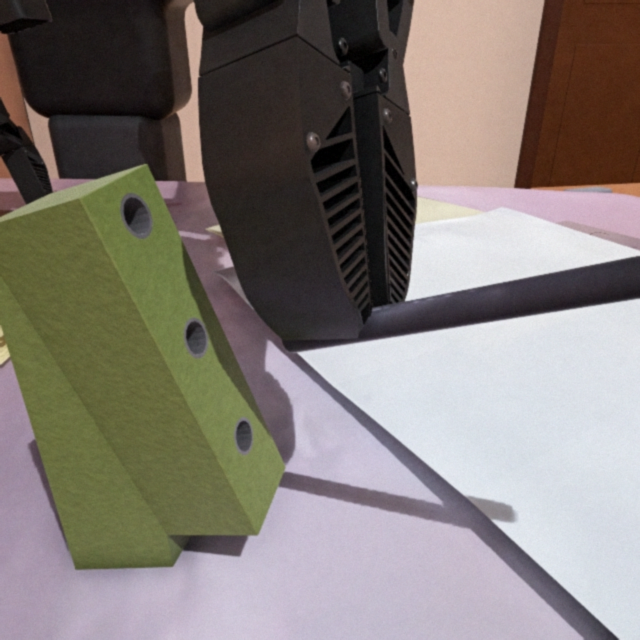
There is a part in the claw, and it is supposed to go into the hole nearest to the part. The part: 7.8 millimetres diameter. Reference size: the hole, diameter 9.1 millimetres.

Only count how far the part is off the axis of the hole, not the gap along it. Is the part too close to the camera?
No.

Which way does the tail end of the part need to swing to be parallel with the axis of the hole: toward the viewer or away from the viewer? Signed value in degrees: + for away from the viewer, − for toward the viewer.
11

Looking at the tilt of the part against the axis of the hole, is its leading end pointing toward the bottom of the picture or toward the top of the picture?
down

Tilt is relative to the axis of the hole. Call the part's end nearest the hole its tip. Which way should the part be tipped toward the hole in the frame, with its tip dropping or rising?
rising
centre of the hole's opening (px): [196, 337]
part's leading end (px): [288, 339]
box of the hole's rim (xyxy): [186, 321, 206, 354]
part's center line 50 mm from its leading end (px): [468, 307]
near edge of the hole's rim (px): [186, 339]
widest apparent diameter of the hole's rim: 33 px
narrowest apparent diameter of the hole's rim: 19 px
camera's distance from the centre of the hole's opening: 14.9 cm
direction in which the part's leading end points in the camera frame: [-0.83, 0.16, 0.54]
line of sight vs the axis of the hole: 55°
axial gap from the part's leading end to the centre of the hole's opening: 24 mm
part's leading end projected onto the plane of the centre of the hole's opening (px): [213, 349]
